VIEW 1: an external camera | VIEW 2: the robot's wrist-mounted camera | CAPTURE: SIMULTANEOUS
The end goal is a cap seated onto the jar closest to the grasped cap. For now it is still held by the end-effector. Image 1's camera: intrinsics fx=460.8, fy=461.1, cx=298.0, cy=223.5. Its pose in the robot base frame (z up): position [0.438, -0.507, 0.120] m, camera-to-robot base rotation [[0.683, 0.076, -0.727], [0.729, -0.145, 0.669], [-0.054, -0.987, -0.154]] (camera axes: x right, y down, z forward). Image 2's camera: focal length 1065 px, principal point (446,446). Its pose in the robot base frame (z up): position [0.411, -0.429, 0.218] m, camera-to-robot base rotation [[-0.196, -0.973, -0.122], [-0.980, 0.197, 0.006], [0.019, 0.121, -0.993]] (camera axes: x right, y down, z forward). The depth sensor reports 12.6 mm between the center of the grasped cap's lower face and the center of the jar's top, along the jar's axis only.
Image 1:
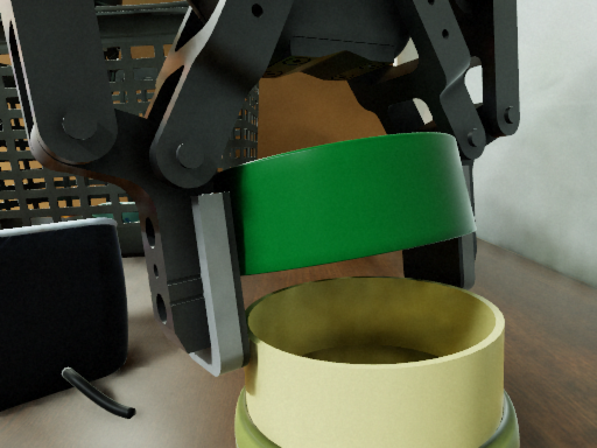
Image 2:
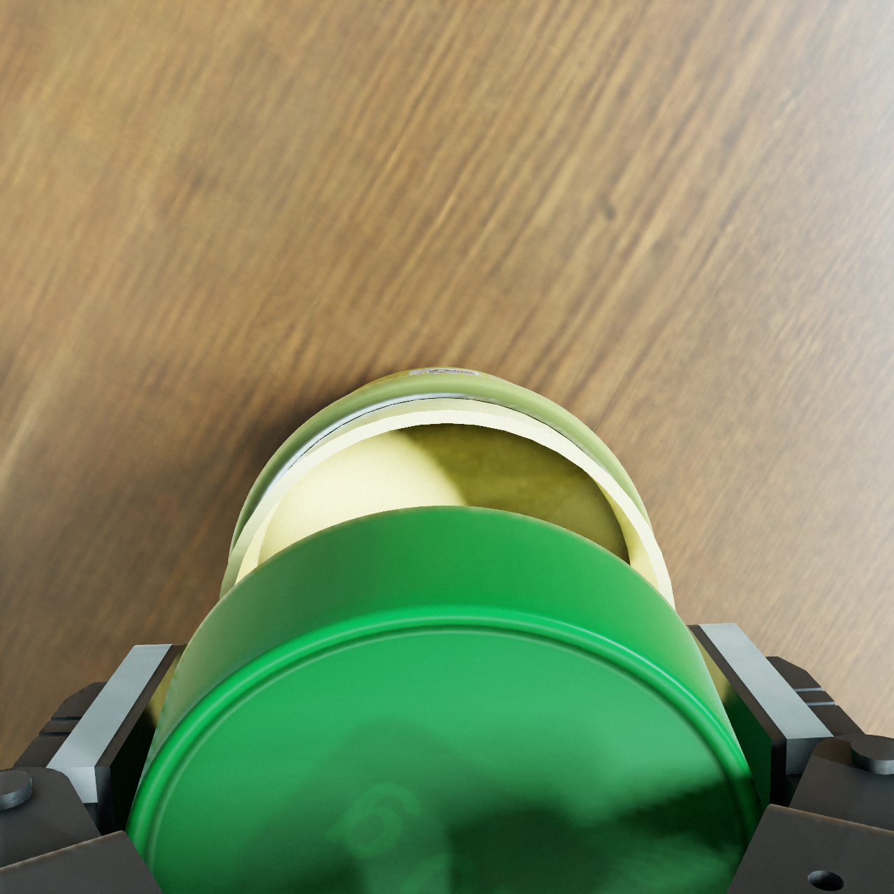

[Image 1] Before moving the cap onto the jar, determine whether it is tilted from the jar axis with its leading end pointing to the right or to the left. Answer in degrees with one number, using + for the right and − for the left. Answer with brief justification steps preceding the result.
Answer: Leading end at (338,251)
20 mm back along its center line: (325,176)
If it were straight, that would be at (335,175)
The difference has a component of 10.9 px to the left
At about 3.86 px/mm, that's 10.9 / 3.86 = 2.8 mm
Its rear end leans asin(2.8 / 20) = 8° that way, so its leading end points to the right
Answer: +8
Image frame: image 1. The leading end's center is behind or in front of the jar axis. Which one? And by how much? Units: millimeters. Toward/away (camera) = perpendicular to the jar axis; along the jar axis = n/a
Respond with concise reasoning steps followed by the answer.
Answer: Image 1: leading end at (338,251), jar at (367,310)
Image 2: leading end at (441,763), jar at (446,639)
Let g be the gap along the axis, d the offset away from image 1's camera, and s the offset to the right in image 1
s ≈ -6.5 mm
In image 1 it looks 15.1 mm out along the axis: 0.94 g + 0.34 d + 0.01 s = 15.1
In image 2 it looks -1.5 mm across the axis (right is positive): -0.66 d - 0.75 s = -1.5
Solving: g = 12.6 mm, d = 9.7 mm
Answer: 9.7 mm behind
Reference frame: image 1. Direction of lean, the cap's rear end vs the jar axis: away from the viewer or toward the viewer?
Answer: Away
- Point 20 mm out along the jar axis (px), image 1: (364,229)
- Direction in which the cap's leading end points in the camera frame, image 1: [0.18, 0.98, -0.02]
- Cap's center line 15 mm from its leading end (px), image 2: (445,846)
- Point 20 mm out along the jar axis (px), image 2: (449,691)
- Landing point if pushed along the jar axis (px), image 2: (440,724)
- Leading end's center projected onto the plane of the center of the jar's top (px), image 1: (340,297)
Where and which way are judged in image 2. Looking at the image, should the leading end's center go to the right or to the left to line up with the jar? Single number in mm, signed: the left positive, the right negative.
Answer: -1.3
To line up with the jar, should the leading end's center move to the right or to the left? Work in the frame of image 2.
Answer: Right
